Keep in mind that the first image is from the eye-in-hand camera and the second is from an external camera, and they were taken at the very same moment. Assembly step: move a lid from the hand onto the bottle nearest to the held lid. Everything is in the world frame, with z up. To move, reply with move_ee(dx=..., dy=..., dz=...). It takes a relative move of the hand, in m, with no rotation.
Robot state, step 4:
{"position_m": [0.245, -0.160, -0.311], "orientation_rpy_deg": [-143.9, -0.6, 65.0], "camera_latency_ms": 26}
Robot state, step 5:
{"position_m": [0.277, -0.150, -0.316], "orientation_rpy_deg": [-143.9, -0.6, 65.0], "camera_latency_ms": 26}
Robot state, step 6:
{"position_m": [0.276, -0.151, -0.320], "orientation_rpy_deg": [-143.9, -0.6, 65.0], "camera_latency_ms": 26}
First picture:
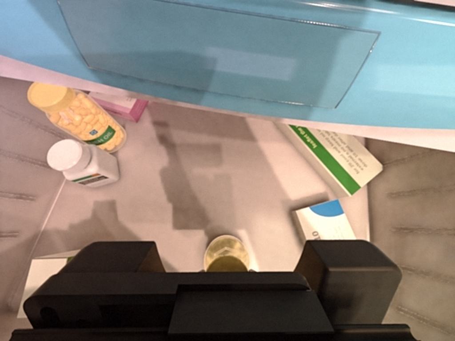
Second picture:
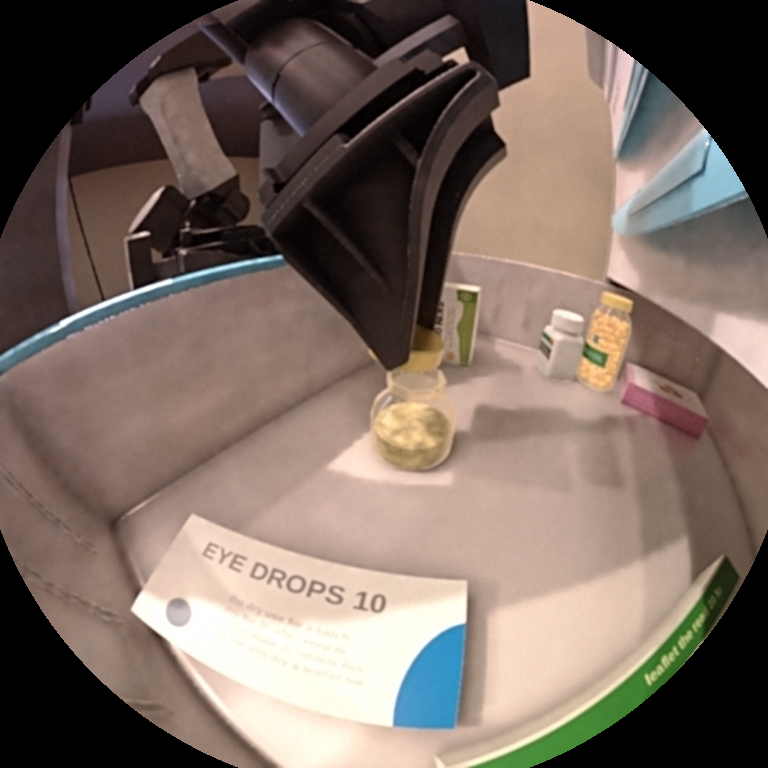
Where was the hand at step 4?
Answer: [0.245, -0.160, -0.311]
